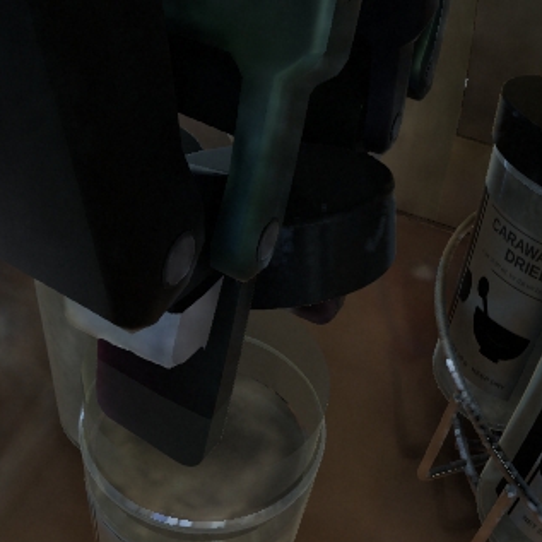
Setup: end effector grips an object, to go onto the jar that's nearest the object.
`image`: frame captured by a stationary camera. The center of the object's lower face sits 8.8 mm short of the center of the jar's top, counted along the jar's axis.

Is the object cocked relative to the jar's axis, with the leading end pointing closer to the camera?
yes
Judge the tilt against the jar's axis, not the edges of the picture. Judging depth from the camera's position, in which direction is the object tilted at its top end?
Away from the camera's position
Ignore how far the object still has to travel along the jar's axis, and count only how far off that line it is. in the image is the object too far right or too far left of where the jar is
too far right
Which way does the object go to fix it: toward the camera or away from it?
Toward the camera, 20 mm.
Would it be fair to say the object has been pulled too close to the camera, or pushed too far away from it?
pushed
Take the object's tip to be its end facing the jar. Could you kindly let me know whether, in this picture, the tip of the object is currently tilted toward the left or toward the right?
The tip is tilted toward the right.
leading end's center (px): (262, 248)
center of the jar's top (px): (205, 370)
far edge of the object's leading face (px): (266, 204)
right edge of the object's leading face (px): (394, 243)
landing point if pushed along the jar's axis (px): (259, 288)
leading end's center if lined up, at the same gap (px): (208, 329)
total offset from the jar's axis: 22 mm
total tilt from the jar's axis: 17°
